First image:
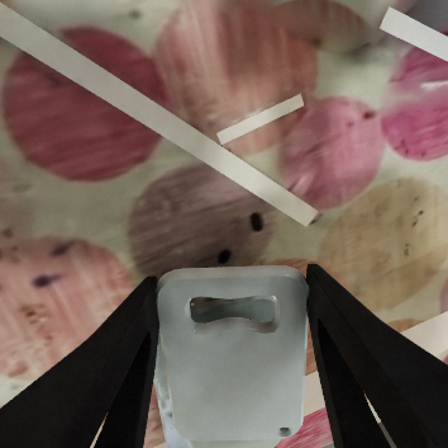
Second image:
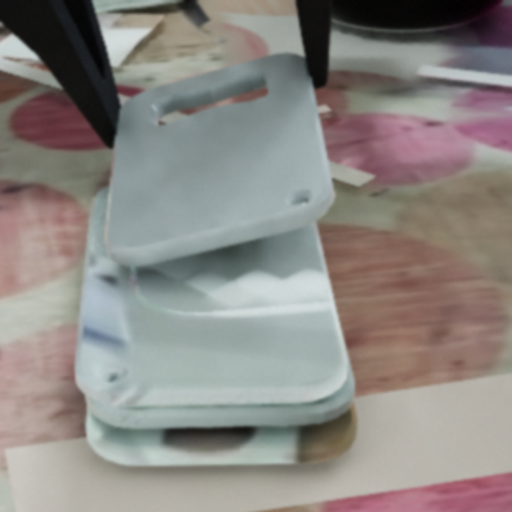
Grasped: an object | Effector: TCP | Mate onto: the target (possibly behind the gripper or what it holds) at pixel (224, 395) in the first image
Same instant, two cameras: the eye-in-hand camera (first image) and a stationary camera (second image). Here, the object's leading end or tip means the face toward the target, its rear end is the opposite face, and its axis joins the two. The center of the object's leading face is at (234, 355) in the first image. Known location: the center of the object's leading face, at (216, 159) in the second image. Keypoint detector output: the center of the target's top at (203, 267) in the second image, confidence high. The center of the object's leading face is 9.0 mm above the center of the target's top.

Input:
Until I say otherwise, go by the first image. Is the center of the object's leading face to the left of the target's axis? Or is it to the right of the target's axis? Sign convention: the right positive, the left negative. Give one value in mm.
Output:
7.4
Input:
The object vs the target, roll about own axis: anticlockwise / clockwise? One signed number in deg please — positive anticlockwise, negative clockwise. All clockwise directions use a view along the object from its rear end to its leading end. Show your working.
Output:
Across its leading end, its midline runs from (166, 357) to (303, 353)
Matched to the target, that would run from (166, 359) to (303, 352)
So it's rolled about 2° clockwise
Answer: -2
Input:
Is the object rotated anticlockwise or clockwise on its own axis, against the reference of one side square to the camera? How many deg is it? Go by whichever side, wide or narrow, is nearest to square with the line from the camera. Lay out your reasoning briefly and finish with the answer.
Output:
Across its leading end, its midline runs from (166, 357) to (303, 353)
Square to the camera, that would run from (166, 357) to (303, 354)
So it's rolled about 1° anticlockwise
Answer: 1 degree anticlockwise
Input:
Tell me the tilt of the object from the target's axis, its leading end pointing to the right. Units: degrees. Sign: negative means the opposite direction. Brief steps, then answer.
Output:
Leading end at (234, 355)
10 mm back along its center line: (235, 385)
If it were straight, that would be at (243, 383)
The difference has a component of 8.2 px to the left
At about 3.31 px/mm, that's 8.2 / 3.31 = 2.5 mm
Its rear end leans asin(2.5 / 10) = 14° that way, so its leading end points to the right
Answer: 14
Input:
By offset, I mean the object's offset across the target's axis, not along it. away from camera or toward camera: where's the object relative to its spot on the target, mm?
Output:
toward camera, 29.1 mm
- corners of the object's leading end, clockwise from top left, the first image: (153, 267), (308, 261), (300, 427), (176, 430)
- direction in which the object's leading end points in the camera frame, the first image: [0.01, -0.37, 0.93]
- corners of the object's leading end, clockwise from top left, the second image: (122, 113), (308, 61), (340, 221), (106, 277)
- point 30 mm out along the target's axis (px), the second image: (205, 124)
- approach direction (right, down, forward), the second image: [0.07, 0.76, 0.64]
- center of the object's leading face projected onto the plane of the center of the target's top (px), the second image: (215, 198)
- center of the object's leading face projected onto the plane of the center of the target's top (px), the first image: (227, 333)
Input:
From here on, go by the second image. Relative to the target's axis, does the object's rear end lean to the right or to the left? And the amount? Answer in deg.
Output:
14 degrees left
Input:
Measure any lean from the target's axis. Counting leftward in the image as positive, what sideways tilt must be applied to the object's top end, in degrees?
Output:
-14°
